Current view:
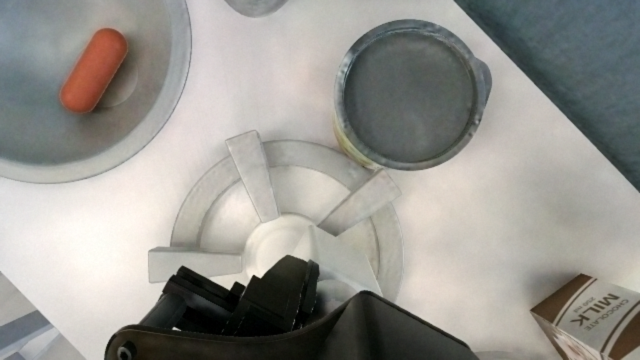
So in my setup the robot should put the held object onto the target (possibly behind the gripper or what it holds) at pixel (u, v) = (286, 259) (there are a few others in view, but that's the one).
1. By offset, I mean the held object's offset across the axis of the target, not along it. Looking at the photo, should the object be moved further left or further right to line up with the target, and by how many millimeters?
Further left, 19 mm
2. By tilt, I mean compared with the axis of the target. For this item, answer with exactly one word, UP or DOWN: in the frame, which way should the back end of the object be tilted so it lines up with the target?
UP
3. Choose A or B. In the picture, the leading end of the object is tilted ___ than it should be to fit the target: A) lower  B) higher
B
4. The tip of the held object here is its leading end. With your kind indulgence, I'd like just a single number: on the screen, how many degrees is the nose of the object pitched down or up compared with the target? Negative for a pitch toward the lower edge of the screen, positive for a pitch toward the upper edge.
+4.2°
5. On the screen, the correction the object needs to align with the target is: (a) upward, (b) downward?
(a) upward
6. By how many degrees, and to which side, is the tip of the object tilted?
1.6° to the left
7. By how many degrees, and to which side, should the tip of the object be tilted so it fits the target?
1.6° to the right
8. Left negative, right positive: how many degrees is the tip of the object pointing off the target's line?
-1.6°
